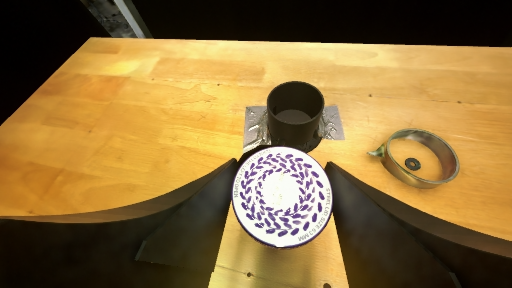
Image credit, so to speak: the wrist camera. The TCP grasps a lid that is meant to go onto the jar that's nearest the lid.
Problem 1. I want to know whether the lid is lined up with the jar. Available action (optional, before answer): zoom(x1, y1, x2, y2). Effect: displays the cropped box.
zoom(200, 88, 400, 288)
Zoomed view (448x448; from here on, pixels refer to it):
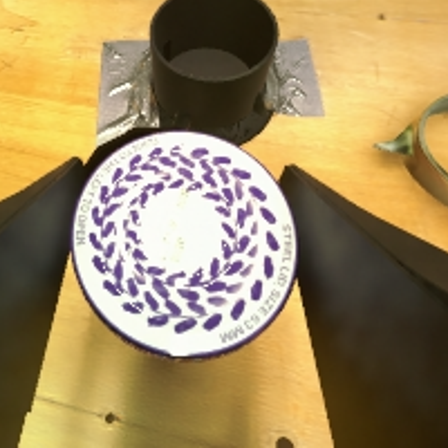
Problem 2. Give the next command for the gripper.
Swing the lid's back end 2° down in the image, pivoting on its lower end. Move the lid 0.7 cm left and 1.2 cm up in the image. Then guide it straight on.
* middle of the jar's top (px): (155, 204)
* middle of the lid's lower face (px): (180, 236)
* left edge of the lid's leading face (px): (72, 238)
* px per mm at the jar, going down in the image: 2.9
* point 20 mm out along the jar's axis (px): (153, 184)
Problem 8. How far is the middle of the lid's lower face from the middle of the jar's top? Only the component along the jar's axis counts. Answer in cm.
Hard to tell at this size: probably 0 to 1.2 cm. A closer look would settle it.
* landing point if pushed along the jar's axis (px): (179, 240)
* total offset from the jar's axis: 1.4 cm
